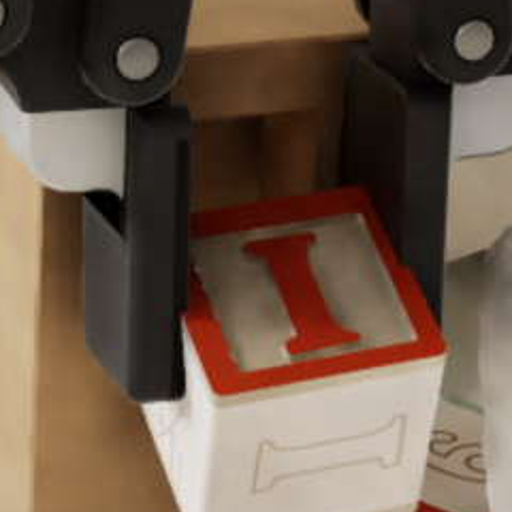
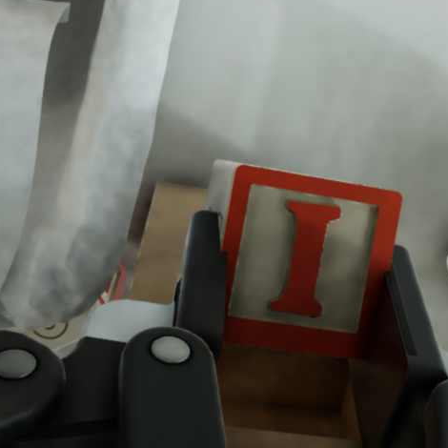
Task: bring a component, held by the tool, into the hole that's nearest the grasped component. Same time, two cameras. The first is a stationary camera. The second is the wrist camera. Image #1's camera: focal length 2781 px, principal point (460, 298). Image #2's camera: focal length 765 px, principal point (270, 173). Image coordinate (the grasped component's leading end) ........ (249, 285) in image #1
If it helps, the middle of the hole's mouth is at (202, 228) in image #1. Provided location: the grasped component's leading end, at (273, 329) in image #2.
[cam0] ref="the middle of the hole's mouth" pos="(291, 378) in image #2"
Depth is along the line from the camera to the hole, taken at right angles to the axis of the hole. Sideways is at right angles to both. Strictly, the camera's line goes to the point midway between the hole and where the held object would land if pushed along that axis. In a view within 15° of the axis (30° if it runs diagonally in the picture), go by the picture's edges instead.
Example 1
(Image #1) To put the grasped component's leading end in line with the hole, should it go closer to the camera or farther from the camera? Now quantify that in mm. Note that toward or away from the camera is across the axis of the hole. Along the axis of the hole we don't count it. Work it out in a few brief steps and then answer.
Image #1: leading end at (249, 285), hole at (202, 228)
Image #2: leading end at (273, 329), hole at (291, 378)
Let g be the gap along the axis, d the offset away from image #1's camera, and s the offset to the right in image #1
s ≈ 0.2 mm
In image #1 it looks 9.3 mm out along the axis: 0.56 g + 0.83 d = 9.3
In image #2 it looks 7.9 mm out along the axis: 0.84 g + 0.37 d - 0.41 s = 7.9
Solving: g = 6.5 mm, d = 6.8 mm
Answer: 6.8 mm closer
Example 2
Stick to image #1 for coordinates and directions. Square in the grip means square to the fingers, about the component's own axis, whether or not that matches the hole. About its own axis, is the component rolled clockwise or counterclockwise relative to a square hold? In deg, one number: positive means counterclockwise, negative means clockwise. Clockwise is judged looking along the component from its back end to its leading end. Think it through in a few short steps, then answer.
Across its leading end, its midline runs from (138, 304) to (357, 266)
Square in the fingers, that would run from (139, 297) to (356, 273)
So it's rolled about 5° counterclockwise
Answer: 5
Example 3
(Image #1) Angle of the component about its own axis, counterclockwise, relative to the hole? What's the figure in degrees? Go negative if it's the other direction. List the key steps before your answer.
Across its leading end, its midline runs from (138, 304) to (357, 266)
Matched to the hole, that would run from (139, 296) to (356, 273)
So it's rolled about 6° counterclockwise
Answer: 6
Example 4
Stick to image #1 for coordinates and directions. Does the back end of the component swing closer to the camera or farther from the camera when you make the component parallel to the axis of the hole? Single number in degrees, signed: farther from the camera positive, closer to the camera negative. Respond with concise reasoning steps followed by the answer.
Leading end at (249, 285)
20 mm back along its center line: (297, 400)
If it were straight, that would be at (308, 359)
The difference has a component of 30.2 px farther from the camera
At about 6.44 px/mm, that's 30.2 / 6.44 = 4.7 mm
Its back end leans asin(4.7 / 20) = 14° that way, so its leading end points closer to the camera
Answer: -14
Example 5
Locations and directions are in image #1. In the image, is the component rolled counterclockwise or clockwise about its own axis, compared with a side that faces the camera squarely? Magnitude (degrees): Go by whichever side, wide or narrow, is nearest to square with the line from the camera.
19 degrees clockwise
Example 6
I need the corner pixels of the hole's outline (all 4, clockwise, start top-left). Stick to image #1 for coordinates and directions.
(95, 130), (319, 107), (302, 320), (86, 349)
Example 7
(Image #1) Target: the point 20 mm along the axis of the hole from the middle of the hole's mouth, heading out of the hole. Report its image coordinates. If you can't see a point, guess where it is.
(259, 300)
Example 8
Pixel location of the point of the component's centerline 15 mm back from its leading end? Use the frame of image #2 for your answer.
(287, 250)
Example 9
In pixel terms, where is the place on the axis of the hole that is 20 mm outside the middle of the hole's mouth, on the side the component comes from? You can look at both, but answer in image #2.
(311, 282)
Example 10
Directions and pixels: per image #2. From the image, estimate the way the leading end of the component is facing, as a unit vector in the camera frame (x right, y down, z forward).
[-0.17, 0.98, 0.01]
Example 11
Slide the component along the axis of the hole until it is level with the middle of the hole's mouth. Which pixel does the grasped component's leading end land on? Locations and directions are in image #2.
(267, 359)
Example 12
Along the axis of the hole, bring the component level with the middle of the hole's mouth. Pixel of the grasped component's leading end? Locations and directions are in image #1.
(231, 261)
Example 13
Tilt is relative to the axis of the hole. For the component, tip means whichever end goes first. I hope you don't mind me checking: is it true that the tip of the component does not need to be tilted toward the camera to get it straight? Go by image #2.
Yes
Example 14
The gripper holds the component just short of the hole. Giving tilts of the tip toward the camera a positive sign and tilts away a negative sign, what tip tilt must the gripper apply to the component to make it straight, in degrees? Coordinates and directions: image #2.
-18°
